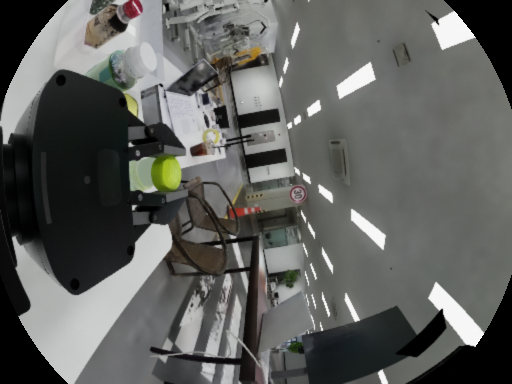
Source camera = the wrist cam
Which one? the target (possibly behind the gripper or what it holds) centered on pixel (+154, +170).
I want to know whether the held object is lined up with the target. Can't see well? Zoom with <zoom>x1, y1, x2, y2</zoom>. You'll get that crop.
<zoom>120, 140, 220, 240</zoom>
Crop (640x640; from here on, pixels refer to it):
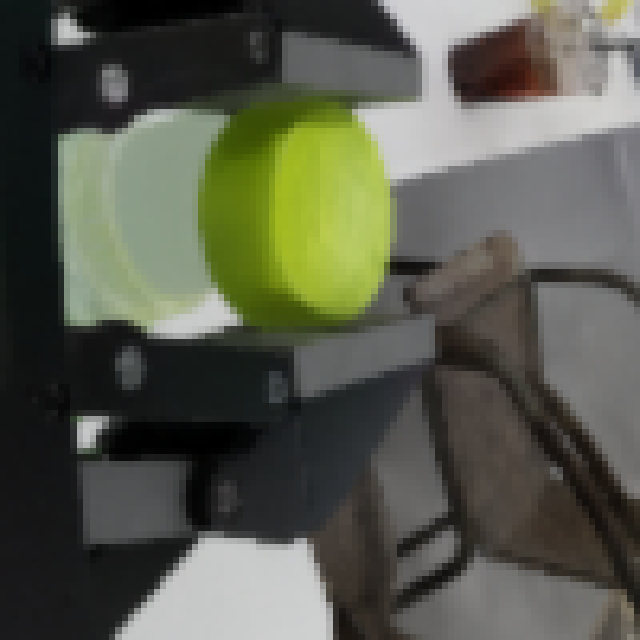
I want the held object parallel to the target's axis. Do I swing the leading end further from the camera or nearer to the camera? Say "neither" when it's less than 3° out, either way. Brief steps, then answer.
If it were straight, the held object would be seen about 59° from end-on
It's seen about 52° from end-on
Its back end leans 59 - 52 = 7° nearer to the camera, so its leading end points further from the camera
So: Nearer
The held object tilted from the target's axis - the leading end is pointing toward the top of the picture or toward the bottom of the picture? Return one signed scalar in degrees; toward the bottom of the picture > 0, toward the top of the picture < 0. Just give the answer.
-7
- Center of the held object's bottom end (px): (270, 217)
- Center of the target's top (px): (220, 195)
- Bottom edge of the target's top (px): (241, 284)
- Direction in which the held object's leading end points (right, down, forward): [-0.99, 0.02, 0.16]
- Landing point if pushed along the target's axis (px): (207, 233)
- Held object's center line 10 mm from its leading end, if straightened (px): (332, 201)
